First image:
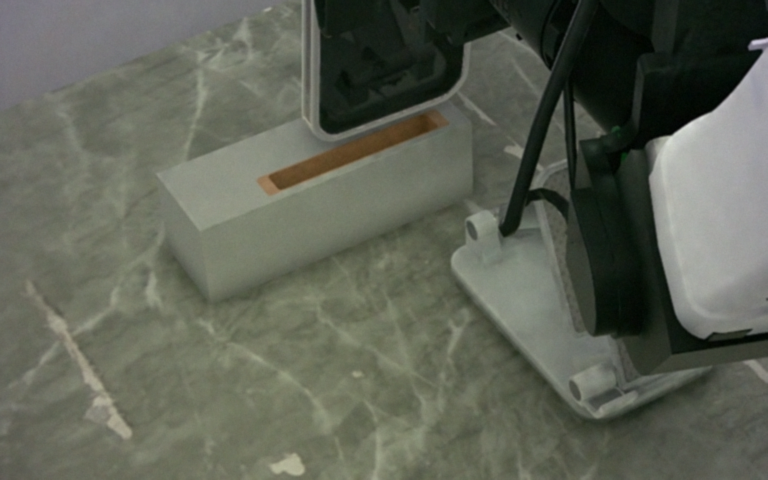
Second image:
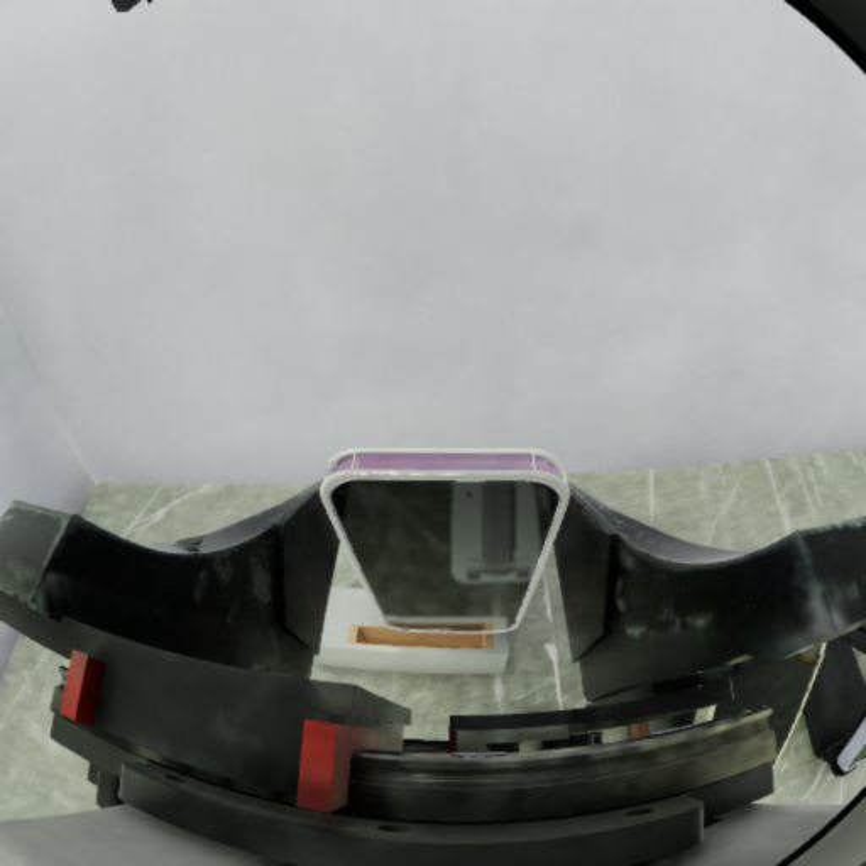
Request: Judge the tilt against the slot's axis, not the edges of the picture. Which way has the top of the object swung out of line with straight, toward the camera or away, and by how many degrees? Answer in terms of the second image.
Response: Toward the camera, 6°

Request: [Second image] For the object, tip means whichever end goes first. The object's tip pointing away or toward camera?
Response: away

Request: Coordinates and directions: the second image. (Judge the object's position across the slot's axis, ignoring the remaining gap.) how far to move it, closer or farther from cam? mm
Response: closer, 1.0 mm

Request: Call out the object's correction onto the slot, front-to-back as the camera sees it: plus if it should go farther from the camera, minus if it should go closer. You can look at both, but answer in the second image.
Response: -1.0 mm

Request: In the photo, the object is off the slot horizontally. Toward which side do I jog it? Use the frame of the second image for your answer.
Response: The left side
